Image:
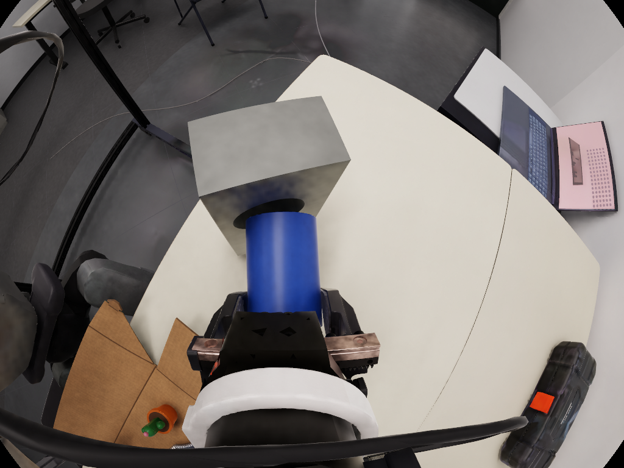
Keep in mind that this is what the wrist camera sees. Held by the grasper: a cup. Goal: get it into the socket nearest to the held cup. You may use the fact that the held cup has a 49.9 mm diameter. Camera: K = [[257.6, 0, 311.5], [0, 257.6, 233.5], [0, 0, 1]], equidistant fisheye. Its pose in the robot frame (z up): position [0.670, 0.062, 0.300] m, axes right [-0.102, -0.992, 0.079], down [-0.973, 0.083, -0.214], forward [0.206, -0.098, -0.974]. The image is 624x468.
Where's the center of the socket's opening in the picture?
(269, 215)

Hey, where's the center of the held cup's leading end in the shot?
(281, 220)

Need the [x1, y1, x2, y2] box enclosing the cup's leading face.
[245, 211, 316, 228]

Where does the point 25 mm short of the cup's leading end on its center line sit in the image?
(282, 256)

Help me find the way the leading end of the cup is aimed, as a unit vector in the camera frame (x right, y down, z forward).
[-0.06, -0.98, 0.17]

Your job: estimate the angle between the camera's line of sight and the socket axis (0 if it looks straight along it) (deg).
73

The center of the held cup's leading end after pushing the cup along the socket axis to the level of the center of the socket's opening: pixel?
(278, 212)

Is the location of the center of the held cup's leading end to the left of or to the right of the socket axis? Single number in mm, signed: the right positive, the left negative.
6.8

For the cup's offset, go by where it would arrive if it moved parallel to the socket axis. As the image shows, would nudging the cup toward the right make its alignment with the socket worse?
Yes

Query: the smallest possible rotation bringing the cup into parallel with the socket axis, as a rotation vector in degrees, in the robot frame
[0, 2, 15]

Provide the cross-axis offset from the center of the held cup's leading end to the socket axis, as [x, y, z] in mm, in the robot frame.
[-1.5, 6.7, -0.3]

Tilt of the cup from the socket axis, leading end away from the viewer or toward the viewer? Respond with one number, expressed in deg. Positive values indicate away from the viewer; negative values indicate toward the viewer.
-2

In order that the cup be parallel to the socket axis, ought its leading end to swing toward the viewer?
no

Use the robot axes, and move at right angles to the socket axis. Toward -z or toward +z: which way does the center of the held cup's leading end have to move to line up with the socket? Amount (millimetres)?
Hard to tell from this view: somewhere between 7.0 mm -z and 4.0 mm +z. I'd look again from closer, or from another side.

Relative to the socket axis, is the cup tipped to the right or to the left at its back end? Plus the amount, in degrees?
15° left

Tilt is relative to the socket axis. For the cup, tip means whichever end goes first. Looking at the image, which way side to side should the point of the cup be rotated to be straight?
Left
